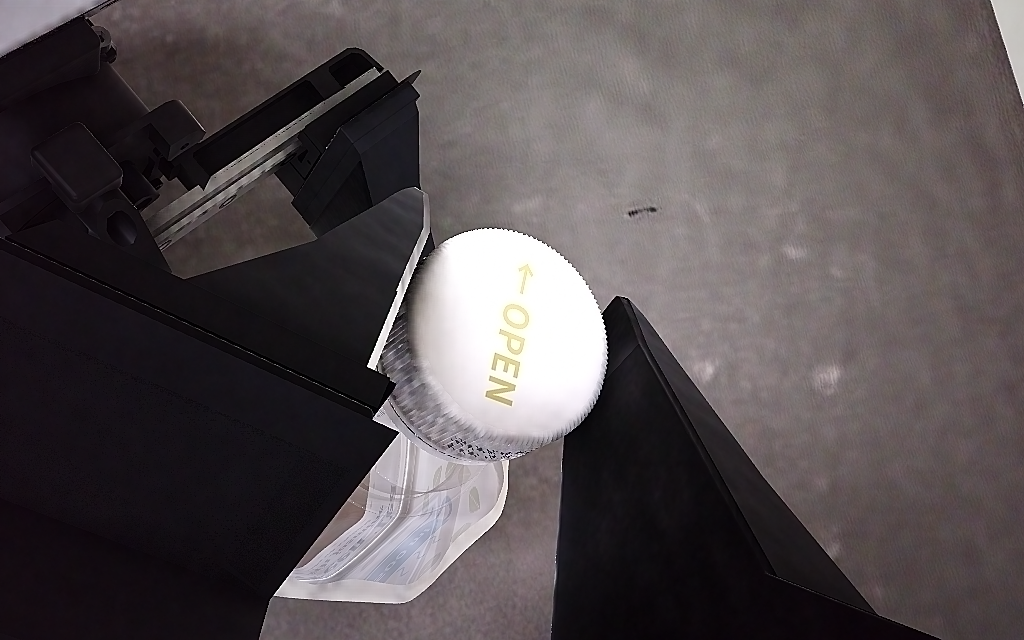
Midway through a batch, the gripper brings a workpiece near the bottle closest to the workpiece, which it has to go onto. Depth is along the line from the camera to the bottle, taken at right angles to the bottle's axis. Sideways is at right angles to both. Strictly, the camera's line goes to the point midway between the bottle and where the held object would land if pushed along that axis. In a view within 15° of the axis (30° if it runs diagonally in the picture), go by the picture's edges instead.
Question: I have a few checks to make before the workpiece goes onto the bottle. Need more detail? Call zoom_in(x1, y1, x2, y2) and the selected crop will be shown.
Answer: zoom_in(220, 190, 610, 580)
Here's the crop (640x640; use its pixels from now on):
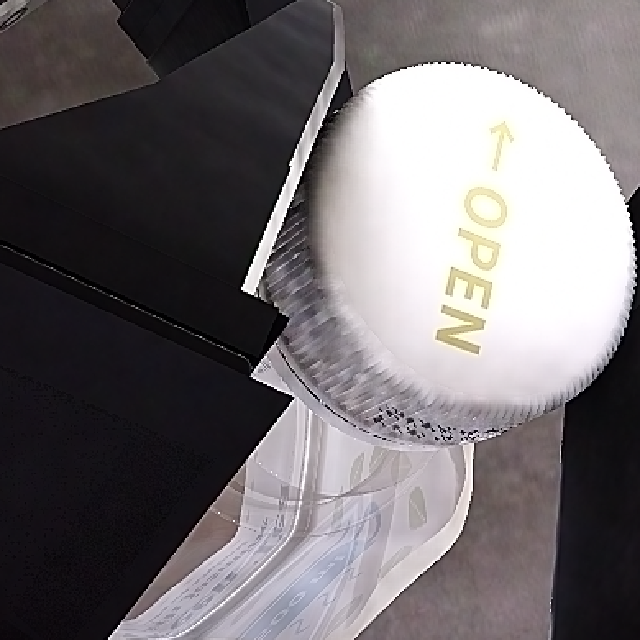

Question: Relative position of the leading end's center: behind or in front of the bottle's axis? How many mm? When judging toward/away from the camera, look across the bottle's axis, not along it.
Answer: Behind, 6 mm

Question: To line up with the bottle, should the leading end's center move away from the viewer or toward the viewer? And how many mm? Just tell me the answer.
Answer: Toward, 6 mm

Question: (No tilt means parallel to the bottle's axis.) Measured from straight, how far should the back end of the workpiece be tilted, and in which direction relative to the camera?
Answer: 7°, toward the camera

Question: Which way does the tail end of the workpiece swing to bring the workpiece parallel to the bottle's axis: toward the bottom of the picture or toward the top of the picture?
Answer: Down

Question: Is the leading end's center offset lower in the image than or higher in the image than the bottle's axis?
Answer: Higher

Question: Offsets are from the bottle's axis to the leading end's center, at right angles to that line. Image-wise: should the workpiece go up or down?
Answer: Down
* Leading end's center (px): (405, 282)
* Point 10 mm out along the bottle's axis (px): (381, 341)
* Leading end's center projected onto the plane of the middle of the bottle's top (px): (384, 292)
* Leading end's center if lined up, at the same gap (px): (364, 348)
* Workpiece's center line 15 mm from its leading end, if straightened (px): (470, 250)
